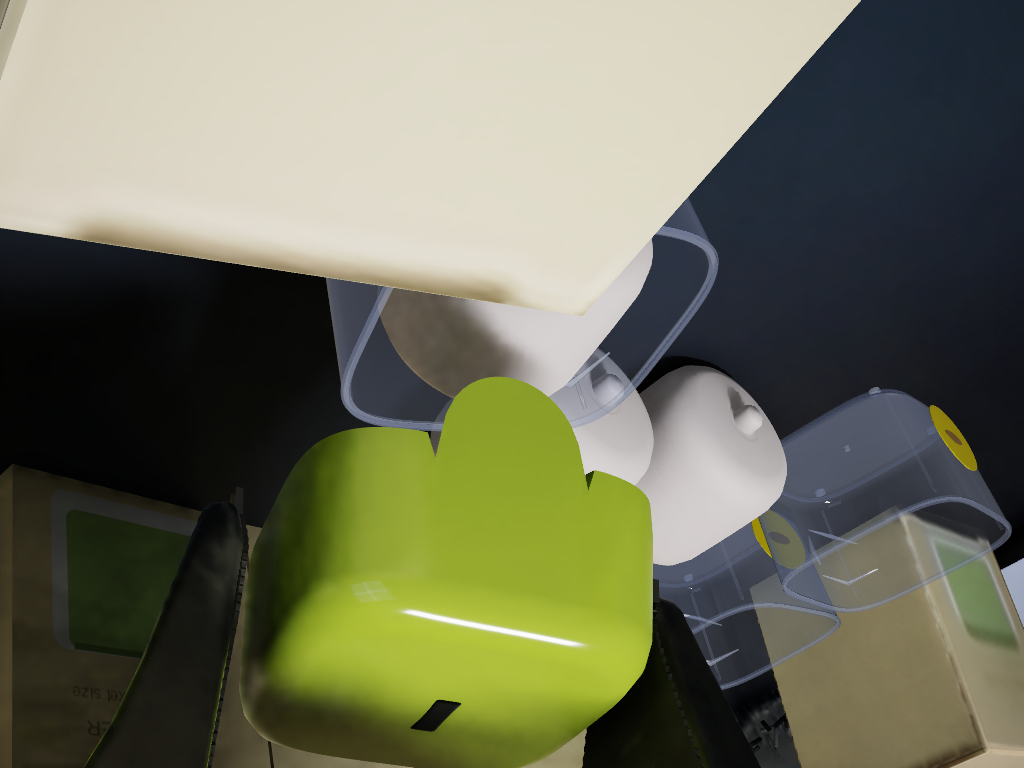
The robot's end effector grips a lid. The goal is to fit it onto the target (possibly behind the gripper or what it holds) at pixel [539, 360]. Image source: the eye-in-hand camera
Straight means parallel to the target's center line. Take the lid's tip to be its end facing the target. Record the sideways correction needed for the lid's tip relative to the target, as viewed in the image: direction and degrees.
Left, 13°

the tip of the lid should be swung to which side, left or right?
left

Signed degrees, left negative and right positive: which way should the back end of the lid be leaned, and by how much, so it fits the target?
+13°

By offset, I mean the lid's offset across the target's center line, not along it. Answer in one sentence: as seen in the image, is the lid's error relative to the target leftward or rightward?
Its error is leftward.

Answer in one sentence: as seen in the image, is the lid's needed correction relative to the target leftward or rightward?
Its needed correction is rightward.

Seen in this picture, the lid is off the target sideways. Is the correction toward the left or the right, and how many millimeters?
Toward the right, 16.0 mm

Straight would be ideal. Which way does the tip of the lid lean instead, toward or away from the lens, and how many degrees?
Away from the lens, 4°

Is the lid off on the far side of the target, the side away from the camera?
No

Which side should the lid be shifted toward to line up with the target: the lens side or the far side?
the far side
